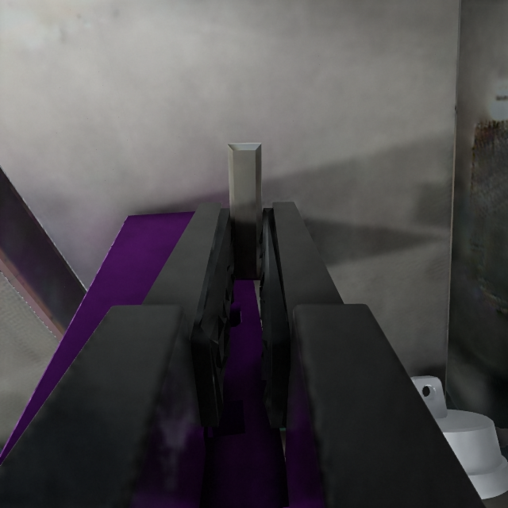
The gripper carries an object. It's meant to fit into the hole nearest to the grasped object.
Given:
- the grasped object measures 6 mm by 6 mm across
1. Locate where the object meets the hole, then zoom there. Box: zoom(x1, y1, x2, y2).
zoom(70, 110, 370, 410)
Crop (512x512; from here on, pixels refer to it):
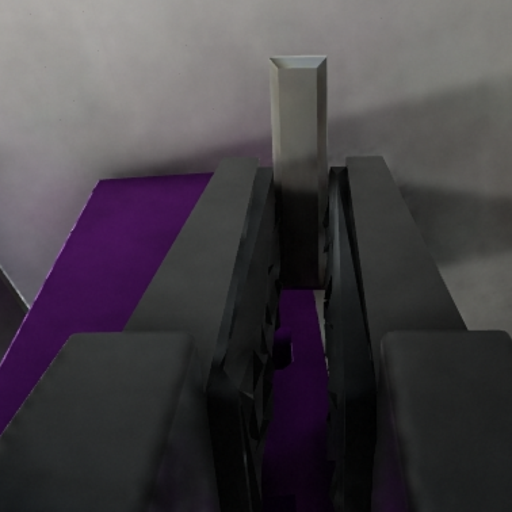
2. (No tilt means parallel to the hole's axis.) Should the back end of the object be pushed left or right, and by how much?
Left, 2°
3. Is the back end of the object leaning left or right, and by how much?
Right, 2°
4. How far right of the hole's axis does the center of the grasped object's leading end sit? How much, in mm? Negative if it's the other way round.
6
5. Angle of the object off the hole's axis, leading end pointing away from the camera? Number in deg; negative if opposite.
-10
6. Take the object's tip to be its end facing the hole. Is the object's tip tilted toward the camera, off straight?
Yes.
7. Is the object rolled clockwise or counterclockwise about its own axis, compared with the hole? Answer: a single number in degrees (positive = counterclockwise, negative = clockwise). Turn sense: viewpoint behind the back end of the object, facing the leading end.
-8
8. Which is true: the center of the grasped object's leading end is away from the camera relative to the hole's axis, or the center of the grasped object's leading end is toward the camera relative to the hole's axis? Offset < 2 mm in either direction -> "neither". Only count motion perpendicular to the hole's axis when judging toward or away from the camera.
Away
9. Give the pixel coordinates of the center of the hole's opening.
[260, 349]
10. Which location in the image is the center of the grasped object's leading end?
[303, 283]
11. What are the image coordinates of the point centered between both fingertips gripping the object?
[303, 219]
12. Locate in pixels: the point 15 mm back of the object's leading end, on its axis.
[301, 163]
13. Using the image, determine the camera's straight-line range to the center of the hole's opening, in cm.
7.2 cm
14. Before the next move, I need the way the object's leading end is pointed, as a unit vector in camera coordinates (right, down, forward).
[0.01, 0.93, 0.35]
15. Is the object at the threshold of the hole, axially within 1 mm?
No
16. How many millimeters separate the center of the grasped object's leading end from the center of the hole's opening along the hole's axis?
7 mm
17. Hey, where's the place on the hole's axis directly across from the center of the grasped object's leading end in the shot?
[256, 303]
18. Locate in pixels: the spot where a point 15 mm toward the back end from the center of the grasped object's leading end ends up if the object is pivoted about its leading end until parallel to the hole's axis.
[299, 171]
